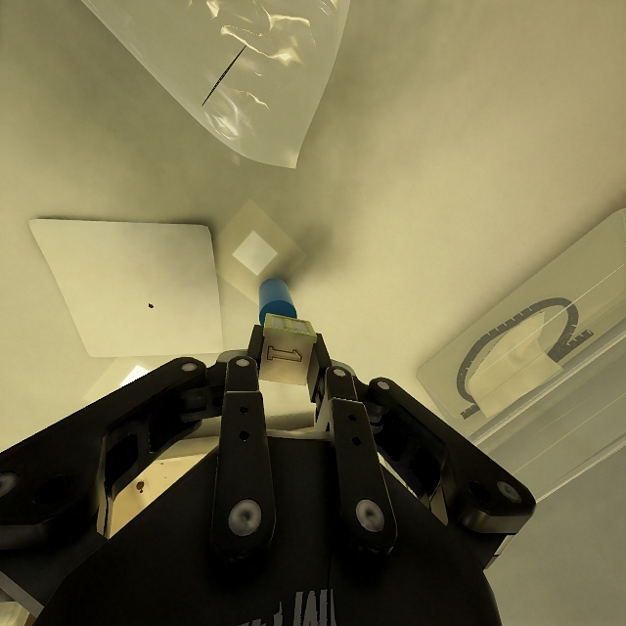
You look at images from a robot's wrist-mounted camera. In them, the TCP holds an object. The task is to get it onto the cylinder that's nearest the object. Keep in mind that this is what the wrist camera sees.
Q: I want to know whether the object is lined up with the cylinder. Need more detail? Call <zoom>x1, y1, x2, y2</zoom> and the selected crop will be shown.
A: <zoom>230, 280, 340, 390</zoom>
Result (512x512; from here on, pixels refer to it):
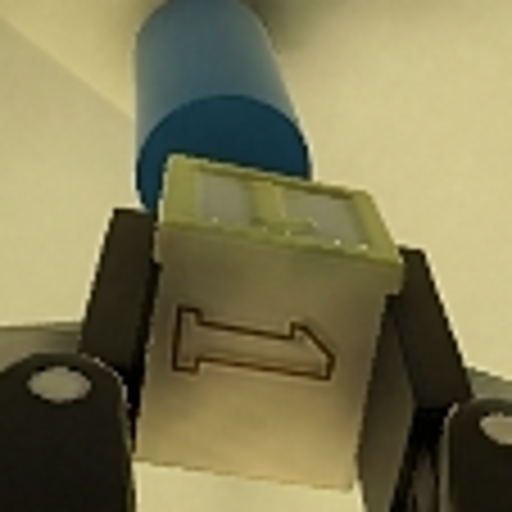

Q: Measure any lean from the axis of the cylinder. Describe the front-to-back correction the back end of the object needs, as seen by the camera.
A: Leaning away from the camera

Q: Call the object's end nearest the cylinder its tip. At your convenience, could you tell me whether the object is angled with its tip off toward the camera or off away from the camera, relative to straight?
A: Away

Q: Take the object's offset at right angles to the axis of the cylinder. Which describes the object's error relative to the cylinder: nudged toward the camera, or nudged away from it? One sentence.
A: It's nudged away from the camera.

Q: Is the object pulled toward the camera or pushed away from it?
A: pushed

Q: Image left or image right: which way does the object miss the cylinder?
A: Image right

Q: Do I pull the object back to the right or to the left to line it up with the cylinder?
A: left
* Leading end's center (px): [252, 272]
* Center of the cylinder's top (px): [225, 177]
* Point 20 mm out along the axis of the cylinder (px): [235, 235]
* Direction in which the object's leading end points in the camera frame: [-0.15, -0.24, 0.96]
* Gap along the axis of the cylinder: 27.9 mm
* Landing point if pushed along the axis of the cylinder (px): [235, 187]
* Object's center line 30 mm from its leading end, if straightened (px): [277, 400]
